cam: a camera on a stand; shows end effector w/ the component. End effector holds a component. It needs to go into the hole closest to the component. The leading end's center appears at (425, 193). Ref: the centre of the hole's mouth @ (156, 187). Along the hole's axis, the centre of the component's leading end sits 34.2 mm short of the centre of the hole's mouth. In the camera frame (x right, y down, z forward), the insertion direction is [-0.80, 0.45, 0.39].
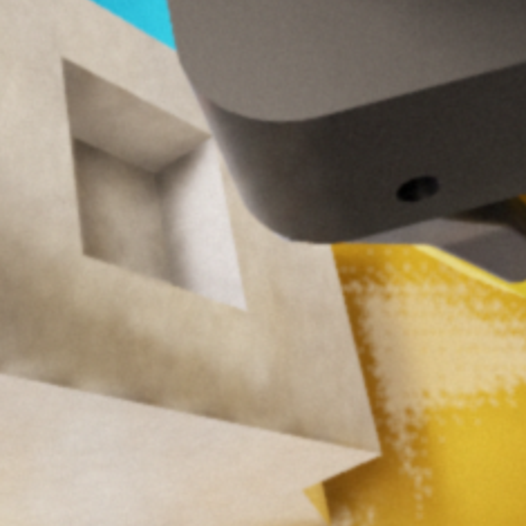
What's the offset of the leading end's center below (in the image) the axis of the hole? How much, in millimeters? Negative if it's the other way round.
22
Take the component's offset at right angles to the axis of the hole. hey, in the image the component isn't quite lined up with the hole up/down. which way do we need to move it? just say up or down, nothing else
up
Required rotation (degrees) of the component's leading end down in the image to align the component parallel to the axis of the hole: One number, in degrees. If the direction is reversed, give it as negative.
-0.4
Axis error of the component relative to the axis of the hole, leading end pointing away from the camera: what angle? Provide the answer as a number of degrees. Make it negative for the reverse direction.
0.0
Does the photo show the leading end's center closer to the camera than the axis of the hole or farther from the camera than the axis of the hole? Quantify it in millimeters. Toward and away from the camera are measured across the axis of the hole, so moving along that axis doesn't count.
11 mm farther
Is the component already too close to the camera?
No
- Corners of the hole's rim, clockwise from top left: (60, 56), (213, 135), (247, 311), (83, 254)
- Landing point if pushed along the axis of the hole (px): (256, 286)
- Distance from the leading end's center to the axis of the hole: 24 mm
